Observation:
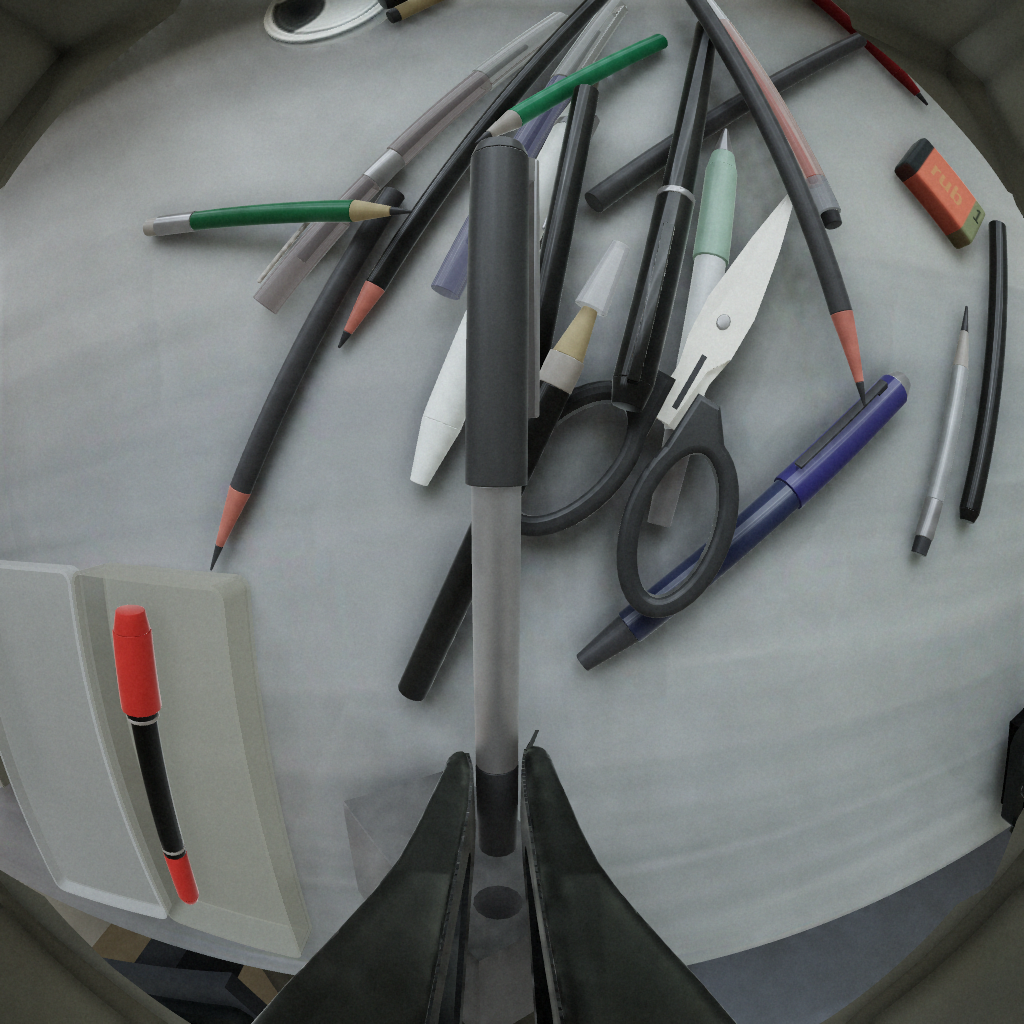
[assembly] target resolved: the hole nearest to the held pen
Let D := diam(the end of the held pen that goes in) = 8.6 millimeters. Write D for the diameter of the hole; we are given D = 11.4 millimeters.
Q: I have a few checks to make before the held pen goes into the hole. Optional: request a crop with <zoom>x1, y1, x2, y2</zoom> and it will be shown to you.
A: <zoom>360, 730, 610, 980</zoom>
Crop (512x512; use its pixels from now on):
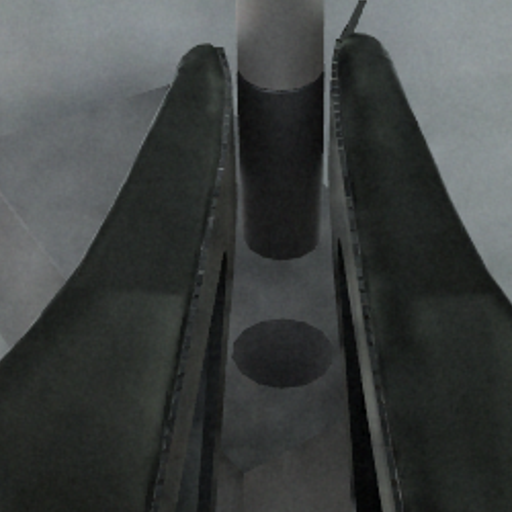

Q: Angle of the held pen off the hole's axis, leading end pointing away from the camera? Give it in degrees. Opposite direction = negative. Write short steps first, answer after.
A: If it were straight, the held pen would be seen about 48° from end-on
It's seen about 45° from end-on
Its tail end leans 48 - 45 = 3° toward the camera, so its leading end points away from the camera
Answer: 3

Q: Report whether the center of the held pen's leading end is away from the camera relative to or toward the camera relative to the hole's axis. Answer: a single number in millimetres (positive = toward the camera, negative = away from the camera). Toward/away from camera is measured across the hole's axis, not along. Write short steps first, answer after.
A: Leading end at (282, 234), hole at (282, 352)
Gap along the axis ≈ 15.8 mm
Pushed straight in, it lands at (281, 328)
Its miss has a component of 23.7 px away from the camera
Scale that way ≈ 6.0 px/mm
Offset = 23.7 / 6.0 = 4.0 mm
Answer: -4.0

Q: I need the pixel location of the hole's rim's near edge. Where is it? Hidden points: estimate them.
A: (282, 388)

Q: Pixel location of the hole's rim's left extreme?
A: (231, 351)

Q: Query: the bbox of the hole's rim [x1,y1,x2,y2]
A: [232, 319, 333, 387]

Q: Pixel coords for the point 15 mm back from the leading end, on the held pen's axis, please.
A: (281, 133)

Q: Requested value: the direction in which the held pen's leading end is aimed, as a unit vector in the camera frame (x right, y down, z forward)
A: [-0.01, 0.99, 0.15]

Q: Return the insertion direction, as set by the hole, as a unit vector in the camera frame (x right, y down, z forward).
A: [-0.02, 1.00, 0.09]
